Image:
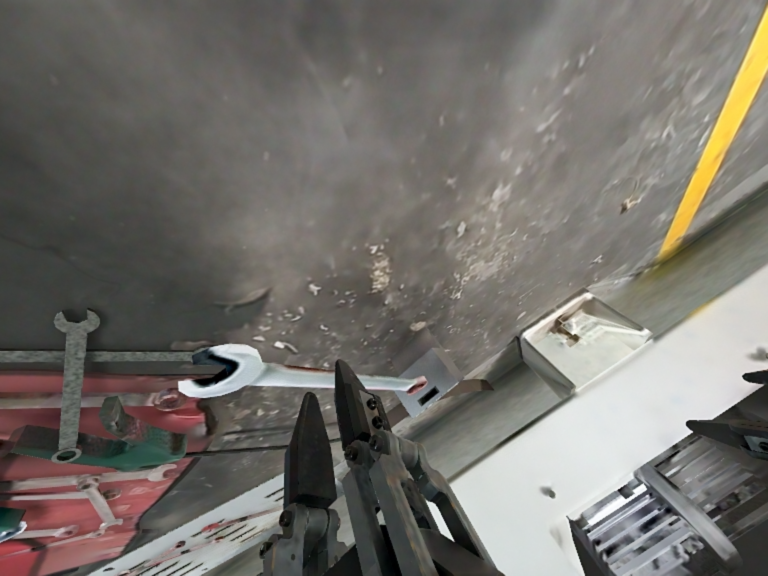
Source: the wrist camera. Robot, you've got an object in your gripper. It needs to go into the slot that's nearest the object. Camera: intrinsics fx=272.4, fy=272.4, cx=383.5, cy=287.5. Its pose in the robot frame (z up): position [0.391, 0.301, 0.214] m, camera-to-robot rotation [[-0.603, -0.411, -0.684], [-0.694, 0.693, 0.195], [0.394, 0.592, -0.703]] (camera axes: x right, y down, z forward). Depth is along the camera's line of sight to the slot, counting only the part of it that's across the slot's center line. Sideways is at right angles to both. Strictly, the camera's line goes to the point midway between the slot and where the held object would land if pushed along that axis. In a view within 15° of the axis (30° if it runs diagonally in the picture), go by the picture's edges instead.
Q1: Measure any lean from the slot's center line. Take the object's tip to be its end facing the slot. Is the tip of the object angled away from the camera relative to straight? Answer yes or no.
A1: no
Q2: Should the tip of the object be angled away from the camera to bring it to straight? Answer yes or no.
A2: yes
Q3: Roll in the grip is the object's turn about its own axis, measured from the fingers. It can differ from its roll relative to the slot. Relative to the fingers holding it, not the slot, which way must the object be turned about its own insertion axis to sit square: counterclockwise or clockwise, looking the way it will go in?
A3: Counterclockwise
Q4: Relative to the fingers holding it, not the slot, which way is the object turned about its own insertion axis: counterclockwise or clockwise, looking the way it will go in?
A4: Clockwise
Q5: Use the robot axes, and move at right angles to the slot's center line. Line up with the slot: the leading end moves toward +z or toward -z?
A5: +z
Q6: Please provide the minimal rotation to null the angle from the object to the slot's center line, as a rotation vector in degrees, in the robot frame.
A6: [0, -10, 0]
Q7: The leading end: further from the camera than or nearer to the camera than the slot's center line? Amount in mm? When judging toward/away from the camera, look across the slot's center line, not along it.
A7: 10.0 mm nearer
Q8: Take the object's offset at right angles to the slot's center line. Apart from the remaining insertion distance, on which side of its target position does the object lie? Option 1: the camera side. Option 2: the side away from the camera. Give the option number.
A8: 1
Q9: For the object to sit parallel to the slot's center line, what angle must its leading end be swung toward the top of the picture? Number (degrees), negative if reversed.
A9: 10
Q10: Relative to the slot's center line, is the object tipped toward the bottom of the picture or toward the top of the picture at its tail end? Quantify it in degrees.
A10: 10° up
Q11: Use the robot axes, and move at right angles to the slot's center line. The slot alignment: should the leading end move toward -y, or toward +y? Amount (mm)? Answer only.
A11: 12.6 mm +y
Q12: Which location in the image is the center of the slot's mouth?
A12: [428, 396]
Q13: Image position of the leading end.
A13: [421, 385]
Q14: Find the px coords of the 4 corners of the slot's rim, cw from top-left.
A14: [418, 400], [434, 387], [438, 392], [422, 405]
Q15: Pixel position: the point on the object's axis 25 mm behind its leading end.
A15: [410, 385]
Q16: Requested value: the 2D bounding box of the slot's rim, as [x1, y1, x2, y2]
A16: [418, 387, 438, 405]
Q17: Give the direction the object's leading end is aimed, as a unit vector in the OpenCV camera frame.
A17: [0.53, 0.31, 0.79]
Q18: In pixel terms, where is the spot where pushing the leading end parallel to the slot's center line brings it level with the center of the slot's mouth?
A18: [430, 381]
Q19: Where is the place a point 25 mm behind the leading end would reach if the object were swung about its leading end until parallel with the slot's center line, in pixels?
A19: [412, 389]
